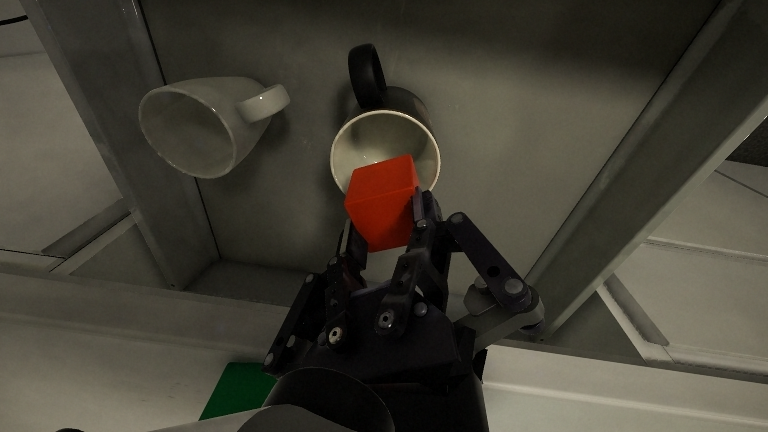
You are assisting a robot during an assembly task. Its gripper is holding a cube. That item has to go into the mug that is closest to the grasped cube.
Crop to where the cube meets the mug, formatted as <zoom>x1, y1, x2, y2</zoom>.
<zoom>270, 50, 500, 280</zoom>
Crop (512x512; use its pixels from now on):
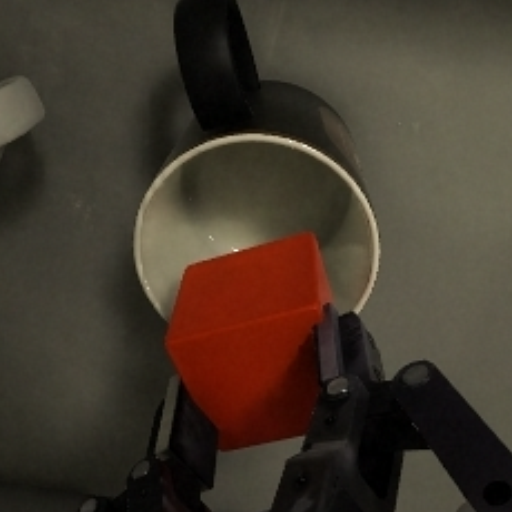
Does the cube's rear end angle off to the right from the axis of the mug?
yes
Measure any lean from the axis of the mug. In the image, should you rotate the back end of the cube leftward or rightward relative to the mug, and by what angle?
Leftward, 2°
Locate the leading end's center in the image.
(267, 304)
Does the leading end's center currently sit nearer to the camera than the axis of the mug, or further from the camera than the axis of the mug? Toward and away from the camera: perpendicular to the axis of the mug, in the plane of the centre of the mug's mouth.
further
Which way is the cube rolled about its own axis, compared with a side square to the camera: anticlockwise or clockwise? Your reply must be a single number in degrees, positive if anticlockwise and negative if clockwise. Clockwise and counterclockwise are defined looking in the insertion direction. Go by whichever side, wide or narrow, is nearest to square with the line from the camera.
19
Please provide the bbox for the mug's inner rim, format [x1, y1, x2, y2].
[139, 142, 373, 355]
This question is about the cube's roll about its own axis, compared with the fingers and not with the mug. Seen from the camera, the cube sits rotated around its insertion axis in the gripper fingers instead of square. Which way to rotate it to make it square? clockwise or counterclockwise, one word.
counterclockwise
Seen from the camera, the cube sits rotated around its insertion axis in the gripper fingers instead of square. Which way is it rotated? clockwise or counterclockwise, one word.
clockwise
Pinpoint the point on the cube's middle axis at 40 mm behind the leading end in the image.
(265, 368)
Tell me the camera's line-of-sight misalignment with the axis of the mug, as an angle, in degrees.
27°
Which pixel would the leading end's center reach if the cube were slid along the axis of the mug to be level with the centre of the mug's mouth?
(268, 301)
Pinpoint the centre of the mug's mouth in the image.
(254, 261)
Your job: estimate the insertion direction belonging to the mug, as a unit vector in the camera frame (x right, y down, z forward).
[0.07, -0.59, 0.80]
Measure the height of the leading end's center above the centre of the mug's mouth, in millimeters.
2 mm
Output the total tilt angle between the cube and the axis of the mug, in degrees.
2°
